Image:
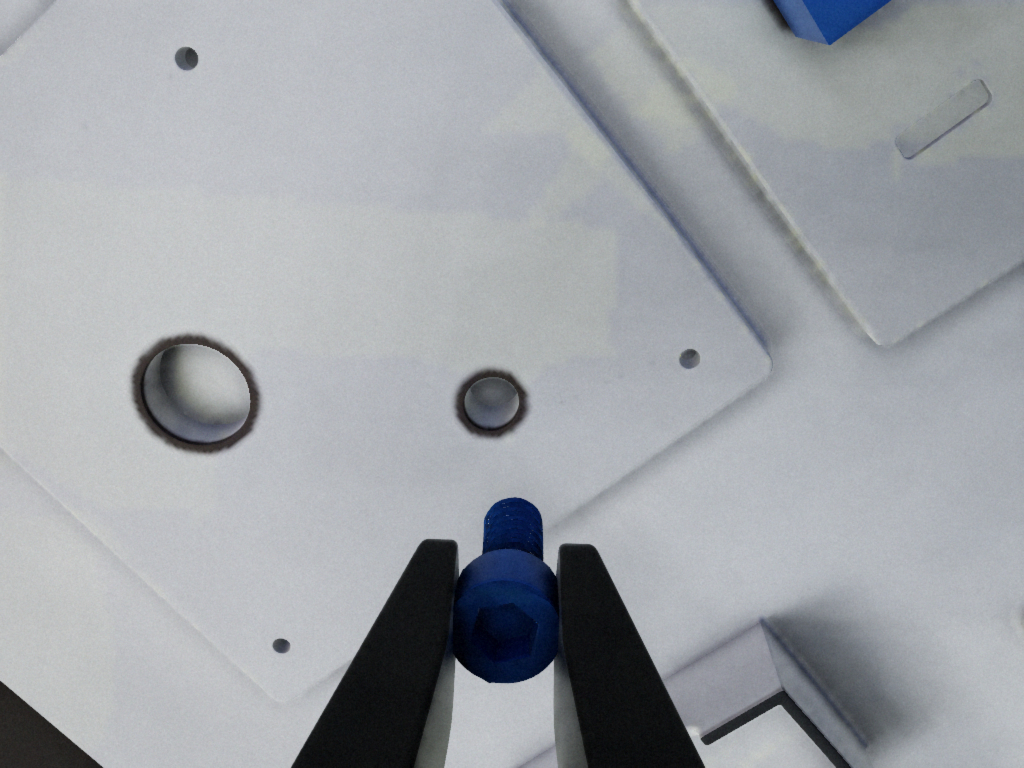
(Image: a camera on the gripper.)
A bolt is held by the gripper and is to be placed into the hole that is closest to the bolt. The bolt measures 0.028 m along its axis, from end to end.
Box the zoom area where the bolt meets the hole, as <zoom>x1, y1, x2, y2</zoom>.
<zoom>390, 330, 770, 710</zoom>
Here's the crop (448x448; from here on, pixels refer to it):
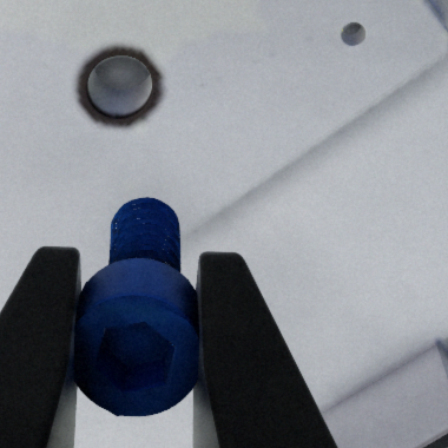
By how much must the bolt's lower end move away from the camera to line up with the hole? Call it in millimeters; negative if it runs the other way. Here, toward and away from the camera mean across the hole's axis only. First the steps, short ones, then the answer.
Leading end at (145, 227), hole at (119, 87)
Gap along the axis ≈ 33.4 mm
Pushed straight in, it lands at (154, 107)
Its miss has a component of 15.4 px farther from the camera
Scale that way ≈ 6.56 px/mm
Offset = 15.4 / 6.56 = 2.3 mm
Answer: -2.3
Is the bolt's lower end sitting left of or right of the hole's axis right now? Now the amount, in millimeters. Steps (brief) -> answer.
Leading end at (145, 227), hole at (119, 87)
Gap along the axis ≈ 33.4 mm
Pushed straight in, it lands at (154, 107)
Its miss has a component of 36.8 px right
Scale that way ≈ 7.17 px/mm
Offset = 36.8 / 7.17 = 5.1 mm
Answer: 5.1 mm right
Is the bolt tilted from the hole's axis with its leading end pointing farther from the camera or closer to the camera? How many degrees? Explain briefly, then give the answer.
If it were straight, the bolt would be seen about 30° from end-on
It's seen about 25° from end-on
Its back end leans 30 - 25 = 5° closer to the camera, so its leading end points farther from the camera
Answer: 5° farther
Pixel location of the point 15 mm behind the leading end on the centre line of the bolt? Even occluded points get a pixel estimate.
(141, 289)
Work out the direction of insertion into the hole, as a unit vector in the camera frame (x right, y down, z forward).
[0.04, -0.37, 0.93]
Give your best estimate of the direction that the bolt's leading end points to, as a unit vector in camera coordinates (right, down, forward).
[0.03, -0.29, 0.96]
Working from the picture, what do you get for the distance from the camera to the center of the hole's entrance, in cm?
16.3 cm
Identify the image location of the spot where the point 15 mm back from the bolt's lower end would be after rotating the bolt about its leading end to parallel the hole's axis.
(140, 301)
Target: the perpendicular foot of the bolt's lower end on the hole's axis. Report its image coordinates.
(102, 204)
